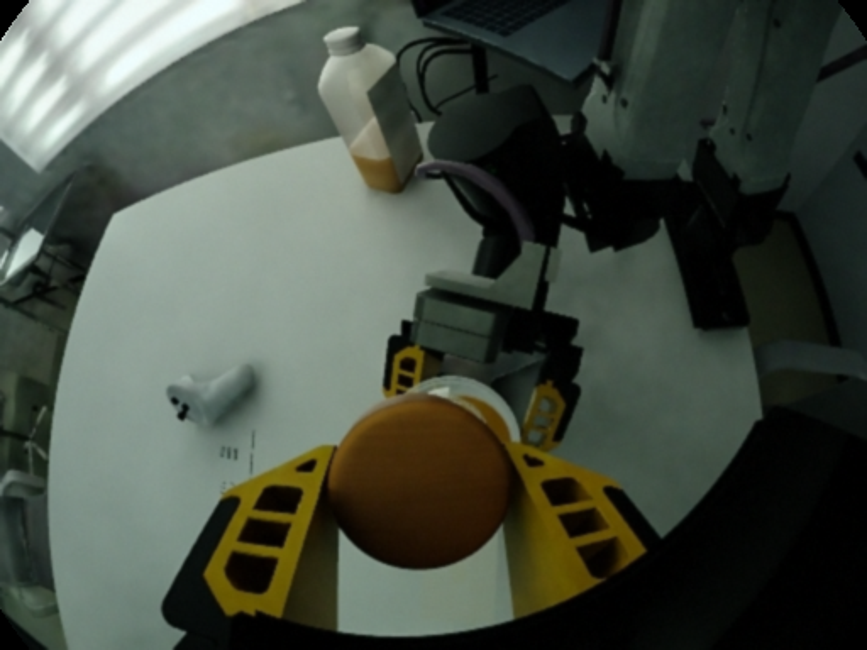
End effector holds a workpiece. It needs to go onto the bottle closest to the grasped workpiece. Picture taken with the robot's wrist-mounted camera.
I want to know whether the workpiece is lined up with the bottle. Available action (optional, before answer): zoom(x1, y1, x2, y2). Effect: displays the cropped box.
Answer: zoom(340, 330, 560, 550)
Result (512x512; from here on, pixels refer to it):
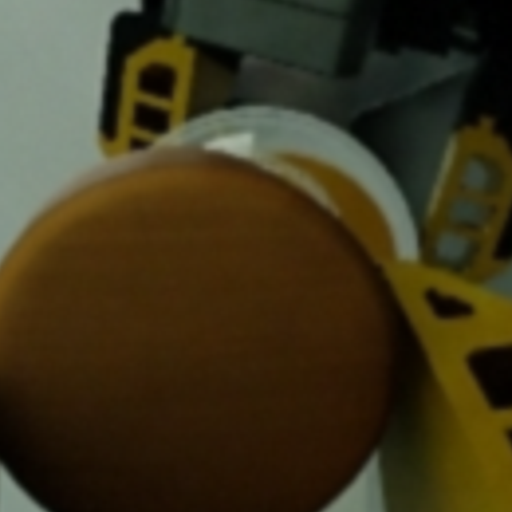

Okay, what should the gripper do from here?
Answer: Tilt the workpiece's back end 14.8 deg left and 14.9 deg up in the image, pivoting on its leading end. Move the workpiece 4.8 mm right and 8.5 mm up in the image. Then slide it straight on.

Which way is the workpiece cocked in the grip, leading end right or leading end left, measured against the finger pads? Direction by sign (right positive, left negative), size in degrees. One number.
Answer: -0.9
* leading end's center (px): (177,316)
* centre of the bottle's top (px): (222,260)
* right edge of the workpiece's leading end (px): (348,302)
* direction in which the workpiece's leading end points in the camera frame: [-0.10, 0.10, 0.99]

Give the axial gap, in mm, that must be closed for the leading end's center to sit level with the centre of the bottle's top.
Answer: Unclear from nearly end-on: probably 6 to 20 mm. A look from the side would settle it.
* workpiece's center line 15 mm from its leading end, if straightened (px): (152,319)
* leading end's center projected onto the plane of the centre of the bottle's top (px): (192,314)
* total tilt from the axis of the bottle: 21.2 deg
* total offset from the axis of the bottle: 9.8 mm
